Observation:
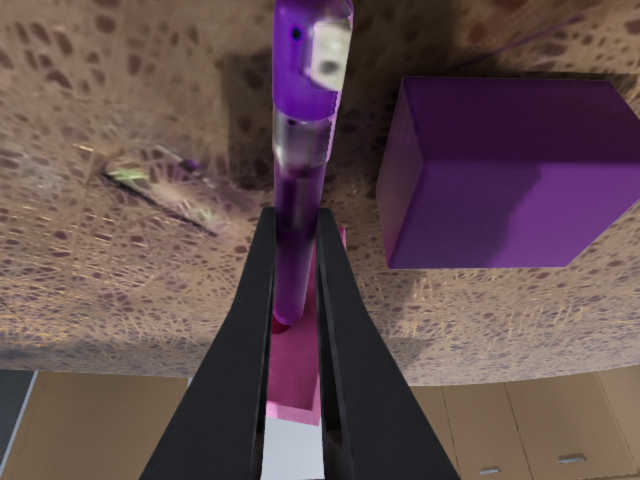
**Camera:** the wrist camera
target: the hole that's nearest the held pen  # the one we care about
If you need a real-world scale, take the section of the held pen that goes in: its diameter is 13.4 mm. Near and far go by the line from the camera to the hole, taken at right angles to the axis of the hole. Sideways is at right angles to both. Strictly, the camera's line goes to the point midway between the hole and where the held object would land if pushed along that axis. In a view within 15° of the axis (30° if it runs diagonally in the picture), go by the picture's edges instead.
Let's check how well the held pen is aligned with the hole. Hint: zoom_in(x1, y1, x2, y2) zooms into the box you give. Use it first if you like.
zoom_in(240, 260, 340, 360)
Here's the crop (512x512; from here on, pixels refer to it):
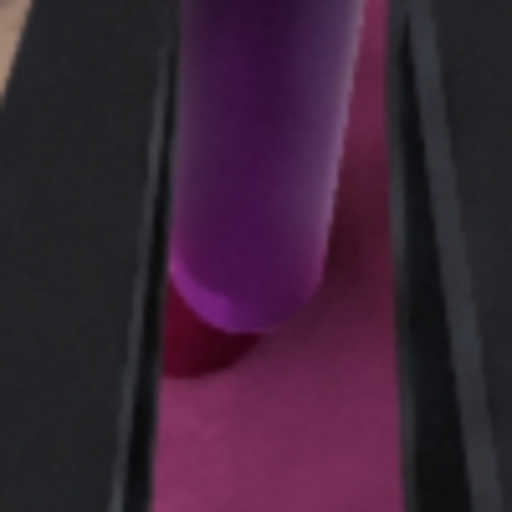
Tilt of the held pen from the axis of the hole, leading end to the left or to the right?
left
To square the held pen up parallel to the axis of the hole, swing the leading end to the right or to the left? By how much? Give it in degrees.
right, 9.3 degrees
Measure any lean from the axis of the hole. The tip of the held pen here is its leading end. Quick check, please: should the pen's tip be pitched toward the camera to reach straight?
Yes
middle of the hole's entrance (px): (192, 298)
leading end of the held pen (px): (245, 273)
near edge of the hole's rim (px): (219, 372)
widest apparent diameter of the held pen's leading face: 136 px
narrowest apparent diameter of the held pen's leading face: 126 px
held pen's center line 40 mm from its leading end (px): (264, 46)
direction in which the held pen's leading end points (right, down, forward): [-0.10, 0.56, 0.82]
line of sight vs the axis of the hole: 25.4 degrees
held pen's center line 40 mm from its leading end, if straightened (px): (165, 42)
